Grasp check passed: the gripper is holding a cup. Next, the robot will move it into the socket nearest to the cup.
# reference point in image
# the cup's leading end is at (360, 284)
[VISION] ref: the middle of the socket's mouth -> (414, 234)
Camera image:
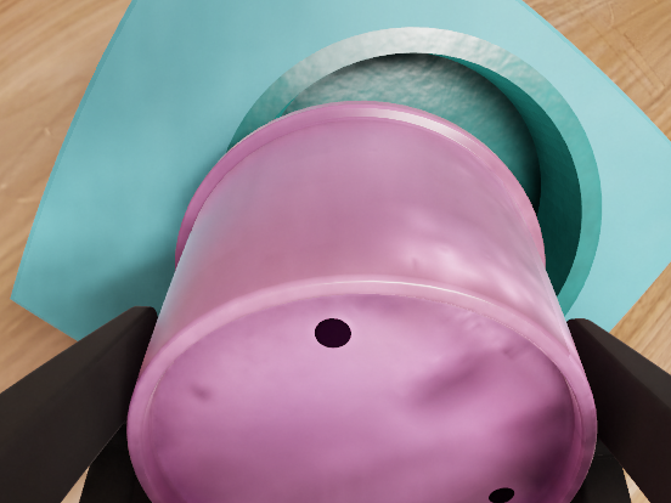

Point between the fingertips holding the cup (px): (361, 348)
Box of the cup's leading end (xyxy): [181, 100, 539, 417]
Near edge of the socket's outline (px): (386, 54)
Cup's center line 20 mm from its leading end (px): (361, 361)
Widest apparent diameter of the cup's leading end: 359 px
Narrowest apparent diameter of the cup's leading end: 315 px
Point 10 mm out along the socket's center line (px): (421, 255)
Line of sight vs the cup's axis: 30°
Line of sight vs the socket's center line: 21°
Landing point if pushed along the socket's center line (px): (359, 255)
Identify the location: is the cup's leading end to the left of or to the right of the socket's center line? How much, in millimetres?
10.8 mm left
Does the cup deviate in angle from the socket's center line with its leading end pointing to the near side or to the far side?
Near side
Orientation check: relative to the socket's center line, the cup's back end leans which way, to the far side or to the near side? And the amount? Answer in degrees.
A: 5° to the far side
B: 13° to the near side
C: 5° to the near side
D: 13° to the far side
A
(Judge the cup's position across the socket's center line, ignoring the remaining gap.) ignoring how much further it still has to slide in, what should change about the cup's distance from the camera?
make it closer
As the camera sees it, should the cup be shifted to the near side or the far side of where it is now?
the near side
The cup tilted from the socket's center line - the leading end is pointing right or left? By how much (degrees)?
2° right
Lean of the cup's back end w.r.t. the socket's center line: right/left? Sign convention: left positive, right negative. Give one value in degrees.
+2
